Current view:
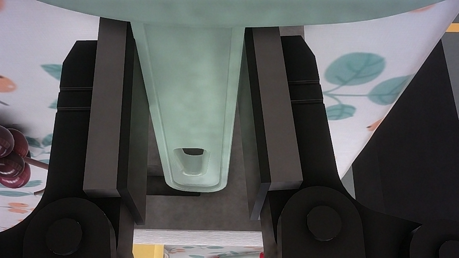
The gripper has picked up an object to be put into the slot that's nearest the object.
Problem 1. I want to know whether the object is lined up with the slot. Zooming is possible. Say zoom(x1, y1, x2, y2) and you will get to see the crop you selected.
zoom(80, 38, 300, 258)
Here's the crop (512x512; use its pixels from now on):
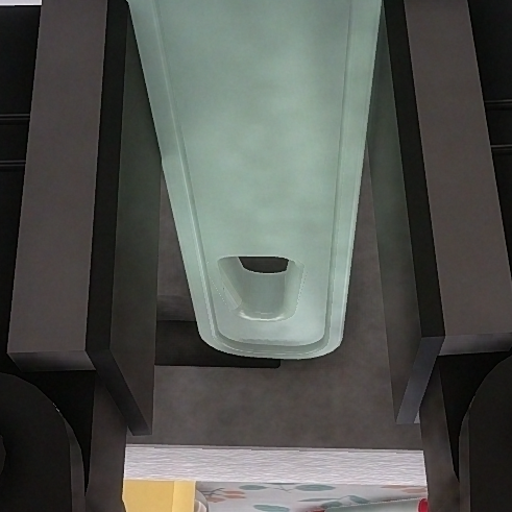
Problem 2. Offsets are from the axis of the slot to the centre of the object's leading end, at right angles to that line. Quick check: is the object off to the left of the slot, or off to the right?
It's off to the right.
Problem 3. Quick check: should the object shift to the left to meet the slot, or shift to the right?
It should shift to the left.
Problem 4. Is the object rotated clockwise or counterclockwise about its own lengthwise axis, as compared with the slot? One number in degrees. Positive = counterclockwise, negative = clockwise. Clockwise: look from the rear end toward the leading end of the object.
-1
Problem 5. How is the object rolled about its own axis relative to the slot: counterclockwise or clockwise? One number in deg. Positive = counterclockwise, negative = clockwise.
-1
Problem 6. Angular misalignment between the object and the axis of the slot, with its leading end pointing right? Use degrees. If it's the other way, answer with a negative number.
-1
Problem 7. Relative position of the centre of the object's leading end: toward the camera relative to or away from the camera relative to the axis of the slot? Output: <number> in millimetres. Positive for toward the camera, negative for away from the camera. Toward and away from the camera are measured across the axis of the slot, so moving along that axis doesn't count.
1
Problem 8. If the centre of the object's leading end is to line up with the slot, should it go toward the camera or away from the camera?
away
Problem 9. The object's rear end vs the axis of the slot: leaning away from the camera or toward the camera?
away
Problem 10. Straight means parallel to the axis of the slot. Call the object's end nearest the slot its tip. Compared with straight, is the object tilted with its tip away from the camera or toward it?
It's tilted with its tip toward the camera.
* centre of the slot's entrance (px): (205, 331)
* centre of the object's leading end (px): (272, 332)
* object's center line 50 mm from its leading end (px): (275, 123)
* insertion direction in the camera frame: [-0.07, 0.39, 0.92]
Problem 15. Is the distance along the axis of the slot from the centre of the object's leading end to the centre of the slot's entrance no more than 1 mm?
yes
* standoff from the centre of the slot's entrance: 0 mm
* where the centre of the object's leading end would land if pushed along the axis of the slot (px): (272, 333)
